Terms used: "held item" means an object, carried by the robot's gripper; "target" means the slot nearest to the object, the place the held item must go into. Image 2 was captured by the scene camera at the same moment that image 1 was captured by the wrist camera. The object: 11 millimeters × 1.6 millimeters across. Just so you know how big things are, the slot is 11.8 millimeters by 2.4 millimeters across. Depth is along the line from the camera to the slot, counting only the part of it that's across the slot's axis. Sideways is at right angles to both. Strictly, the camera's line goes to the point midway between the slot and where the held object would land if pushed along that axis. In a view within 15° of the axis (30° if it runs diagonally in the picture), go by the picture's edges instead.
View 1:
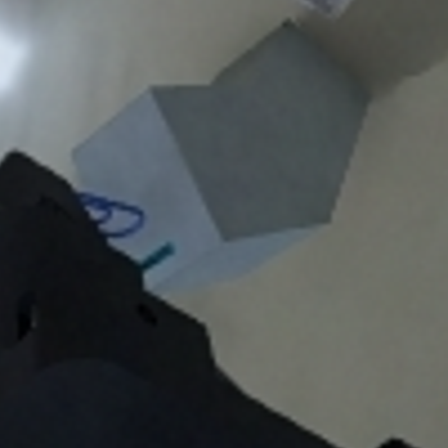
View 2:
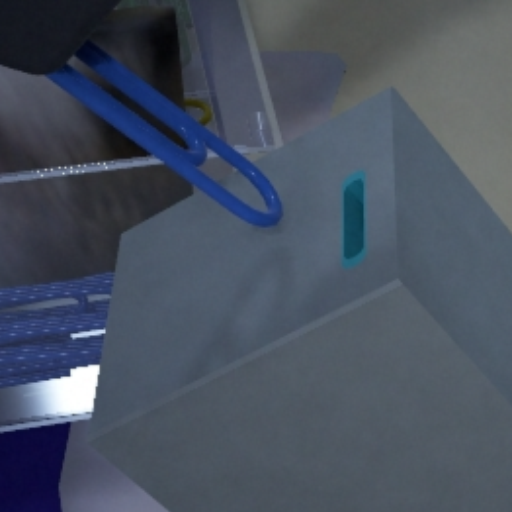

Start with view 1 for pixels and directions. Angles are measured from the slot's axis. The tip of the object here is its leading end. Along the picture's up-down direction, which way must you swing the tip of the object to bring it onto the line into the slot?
Upward
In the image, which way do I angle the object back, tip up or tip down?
Tip up
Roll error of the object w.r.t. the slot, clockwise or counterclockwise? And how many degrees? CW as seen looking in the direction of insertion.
counterclockwise, 9°
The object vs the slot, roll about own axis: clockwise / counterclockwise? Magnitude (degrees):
counterclockwise, 9°
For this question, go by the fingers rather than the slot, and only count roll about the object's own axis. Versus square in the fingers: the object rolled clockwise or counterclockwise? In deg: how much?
clockwise, 6°
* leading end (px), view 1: (138, 227)
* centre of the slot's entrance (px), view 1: (155, 257)
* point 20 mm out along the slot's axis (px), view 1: (91, 269)
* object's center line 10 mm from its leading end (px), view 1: (106, 219)
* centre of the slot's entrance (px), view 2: (353, 218)
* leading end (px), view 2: (281, 216)
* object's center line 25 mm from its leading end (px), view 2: (77, 64)
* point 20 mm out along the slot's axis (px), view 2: (231, 80)
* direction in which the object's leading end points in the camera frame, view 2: [0.72, 0.57, 0.40]
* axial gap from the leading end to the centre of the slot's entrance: 3 mm
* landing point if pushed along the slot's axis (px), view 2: (299, 235)
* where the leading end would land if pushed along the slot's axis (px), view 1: (148, 226)
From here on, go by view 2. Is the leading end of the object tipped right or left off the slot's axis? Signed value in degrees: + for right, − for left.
10
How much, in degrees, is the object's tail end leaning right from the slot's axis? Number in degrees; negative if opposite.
-10
